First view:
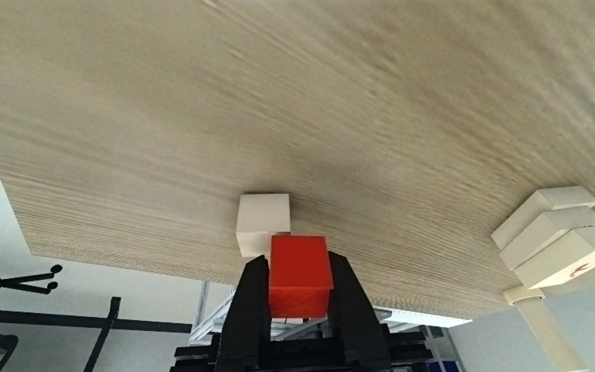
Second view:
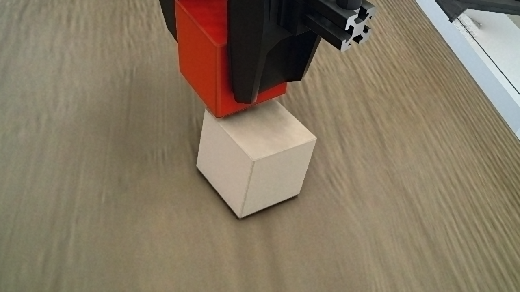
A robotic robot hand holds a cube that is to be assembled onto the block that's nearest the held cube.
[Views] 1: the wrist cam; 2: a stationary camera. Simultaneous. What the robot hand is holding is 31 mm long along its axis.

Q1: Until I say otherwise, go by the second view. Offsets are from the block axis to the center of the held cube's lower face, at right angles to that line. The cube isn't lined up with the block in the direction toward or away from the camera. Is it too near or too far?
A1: Too far
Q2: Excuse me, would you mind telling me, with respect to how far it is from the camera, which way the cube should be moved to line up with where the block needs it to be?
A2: Nearer the camera
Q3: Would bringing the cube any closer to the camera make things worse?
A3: No
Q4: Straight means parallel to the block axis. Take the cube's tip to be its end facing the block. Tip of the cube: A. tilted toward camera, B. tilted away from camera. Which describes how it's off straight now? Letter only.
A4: B
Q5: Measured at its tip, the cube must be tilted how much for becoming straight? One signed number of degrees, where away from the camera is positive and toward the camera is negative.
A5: -8°
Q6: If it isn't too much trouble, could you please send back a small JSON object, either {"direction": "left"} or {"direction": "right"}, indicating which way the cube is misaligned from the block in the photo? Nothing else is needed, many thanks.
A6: {"direction": "left"}
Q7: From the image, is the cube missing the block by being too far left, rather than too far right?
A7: Yes
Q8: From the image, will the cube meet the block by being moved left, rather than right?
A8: No
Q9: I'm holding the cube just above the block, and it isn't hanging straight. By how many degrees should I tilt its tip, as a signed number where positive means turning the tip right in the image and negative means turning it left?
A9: -7°
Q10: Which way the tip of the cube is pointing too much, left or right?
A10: It points too much to the right.
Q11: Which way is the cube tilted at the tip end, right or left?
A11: Right
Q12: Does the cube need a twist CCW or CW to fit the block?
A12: It needs a 4° twist CCW.
